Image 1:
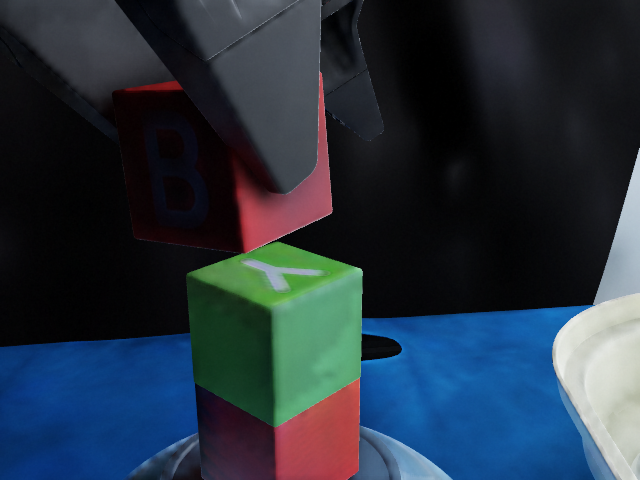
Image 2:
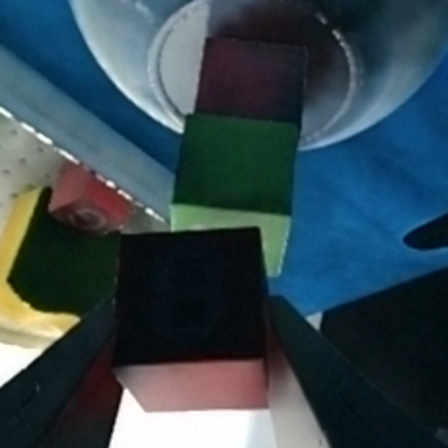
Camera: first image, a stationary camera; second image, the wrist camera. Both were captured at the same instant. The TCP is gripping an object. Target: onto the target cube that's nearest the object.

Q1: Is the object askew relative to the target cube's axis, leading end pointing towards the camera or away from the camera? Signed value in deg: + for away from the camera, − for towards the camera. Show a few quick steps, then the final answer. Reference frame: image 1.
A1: Leading end at (235, 226)
10 mm back along its center line: (230, 179)
If it were straight, that would be at (233, 179)
The difference has a component of 0.8 px away from the camera
At about 1.3 px/mm, that's 0.8 / 1.3 = 0.6 mm
Its back end leans asin(0.6 / 10) = 3° that way, so its leading end points towards the camera
Answer: -3
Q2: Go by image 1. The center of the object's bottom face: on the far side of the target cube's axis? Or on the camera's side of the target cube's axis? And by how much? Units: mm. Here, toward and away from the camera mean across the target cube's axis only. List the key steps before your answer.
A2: Image 1: leading end at (235, 226), target cube at (274, 270)
Image 2: leading end at (200, 264), target cube at (228, 244)
Let g be the gap along the axis, d the offset away from image 1's camera, and s the offset to the right in image 1
s ≈ -8.1 mm
In image 1 it looks 9.3 mm out along the axis: 0.93 g + 0.38 d + 0.01 s = 9.3
In image 2 it looks -5.7 mm across the axis (right is positive): 0.76 d - 0.65 s = -5.7
Solving: g = 16.0 mm, d = -14.4 mm
Answer: 14.4 mm to the camera's side
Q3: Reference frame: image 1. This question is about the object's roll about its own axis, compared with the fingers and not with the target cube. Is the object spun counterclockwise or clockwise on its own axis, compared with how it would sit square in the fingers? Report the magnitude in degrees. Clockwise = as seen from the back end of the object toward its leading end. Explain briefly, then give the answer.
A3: Across its leading end, its midline runs from (183, 220) to (293, 233)
Square in the fingers, that would run from (190, 218) to (286, 236)
So it's rolled about 8° counterclockwise
Answer: 8° counterclockwise
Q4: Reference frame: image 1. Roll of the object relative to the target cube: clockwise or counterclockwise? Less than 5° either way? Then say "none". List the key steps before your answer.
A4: Across its leading end, its midline runs from (183, 220) to (293, 233)
Matched to the target cube, that would run from (191, 218) to (285, 236)
So it's rolled about 9° counterclockwise
Answer: Counterclockwise
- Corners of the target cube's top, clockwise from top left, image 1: (184, 272), (276, 240), (364, 268), (272, 309)
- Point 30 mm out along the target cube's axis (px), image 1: (271, 143)
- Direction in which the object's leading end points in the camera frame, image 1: [0.08, 0.96, 0.29]
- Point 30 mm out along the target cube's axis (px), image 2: (215, 351)
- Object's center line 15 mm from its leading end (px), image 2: (198, 325)
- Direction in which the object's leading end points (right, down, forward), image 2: [0.00, -0.89, 0.46]
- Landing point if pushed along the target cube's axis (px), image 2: (208, 206)
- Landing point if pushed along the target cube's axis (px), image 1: (239, 297)
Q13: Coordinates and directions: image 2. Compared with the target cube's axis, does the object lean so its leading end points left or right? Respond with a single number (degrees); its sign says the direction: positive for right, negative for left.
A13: -5
